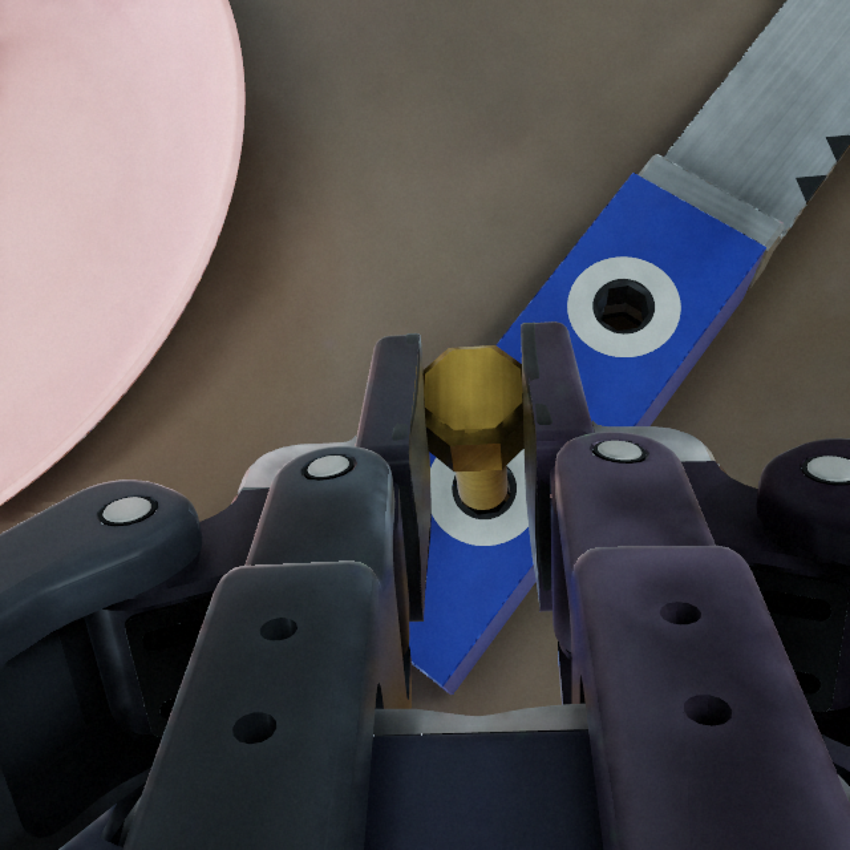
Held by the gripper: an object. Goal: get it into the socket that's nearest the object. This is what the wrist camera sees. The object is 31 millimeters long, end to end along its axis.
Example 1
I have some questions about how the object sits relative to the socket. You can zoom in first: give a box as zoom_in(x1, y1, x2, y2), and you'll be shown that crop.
zoom_in(330, 350, 580, 600)
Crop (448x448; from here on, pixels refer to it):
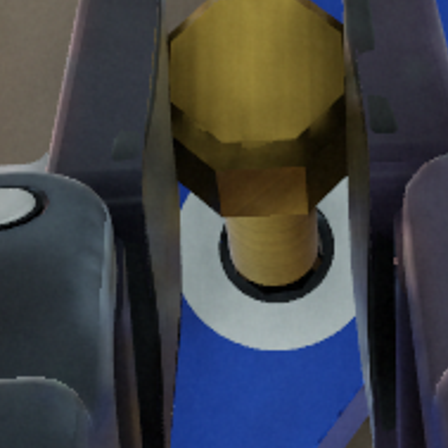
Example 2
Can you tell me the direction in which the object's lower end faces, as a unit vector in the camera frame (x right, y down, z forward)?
[0.10, 0.52, 0.85]
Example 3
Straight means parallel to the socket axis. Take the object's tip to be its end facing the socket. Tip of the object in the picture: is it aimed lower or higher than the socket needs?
lower
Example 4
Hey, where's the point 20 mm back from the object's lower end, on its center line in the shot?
(263, 141)
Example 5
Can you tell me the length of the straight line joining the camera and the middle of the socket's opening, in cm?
17.1 cm
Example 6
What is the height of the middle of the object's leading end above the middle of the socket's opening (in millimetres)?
15.2 mm
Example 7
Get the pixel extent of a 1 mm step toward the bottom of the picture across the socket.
9.7
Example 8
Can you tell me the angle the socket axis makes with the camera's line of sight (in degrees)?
16°
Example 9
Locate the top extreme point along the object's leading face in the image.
(274, 219)
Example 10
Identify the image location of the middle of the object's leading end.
(274, 256)
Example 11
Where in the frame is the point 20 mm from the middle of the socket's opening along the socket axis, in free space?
(266, 186)
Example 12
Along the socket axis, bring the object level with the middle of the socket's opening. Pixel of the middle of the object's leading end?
(281, 296)
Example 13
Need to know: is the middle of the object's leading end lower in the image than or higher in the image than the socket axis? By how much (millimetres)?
lower, 5.1 mm
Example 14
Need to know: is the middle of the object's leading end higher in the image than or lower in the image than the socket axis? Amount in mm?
lower, 5.1 mm
